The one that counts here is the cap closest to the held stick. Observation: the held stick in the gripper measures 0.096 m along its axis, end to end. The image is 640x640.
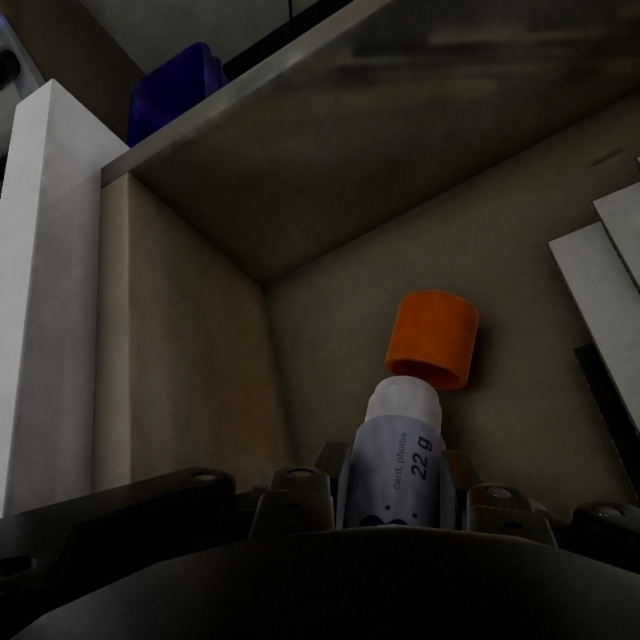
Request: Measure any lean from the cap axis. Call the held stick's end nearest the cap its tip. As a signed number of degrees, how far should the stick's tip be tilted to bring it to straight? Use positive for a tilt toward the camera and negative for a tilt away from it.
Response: +26.5°
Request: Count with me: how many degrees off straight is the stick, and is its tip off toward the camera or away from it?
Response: 26.5 degrees, away from the camera.
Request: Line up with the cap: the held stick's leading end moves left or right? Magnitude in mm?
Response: right, 4.1 mm
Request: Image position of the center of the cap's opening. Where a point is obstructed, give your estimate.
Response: [424, 374]
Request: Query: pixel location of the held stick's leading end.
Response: [406, 398]
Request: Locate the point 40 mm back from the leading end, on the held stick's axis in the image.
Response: [390, 508]
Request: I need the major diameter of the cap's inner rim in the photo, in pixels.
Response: 75 px
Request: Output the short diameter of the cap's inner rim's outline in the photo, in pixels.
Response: 22 px
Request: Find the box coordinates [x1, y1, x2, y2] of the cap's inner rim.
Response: [388, 360, 461, 388]
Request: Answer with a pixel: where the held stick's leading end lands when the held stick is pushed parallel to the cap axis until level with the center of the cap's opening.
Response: [412, 371]
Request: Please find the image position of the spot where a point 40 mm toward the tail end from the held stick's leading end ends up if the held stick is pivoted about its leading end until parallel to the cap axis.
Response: [376, 525]
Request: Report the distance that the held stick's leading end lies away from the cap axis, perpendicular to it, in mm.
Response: 4.1 mm
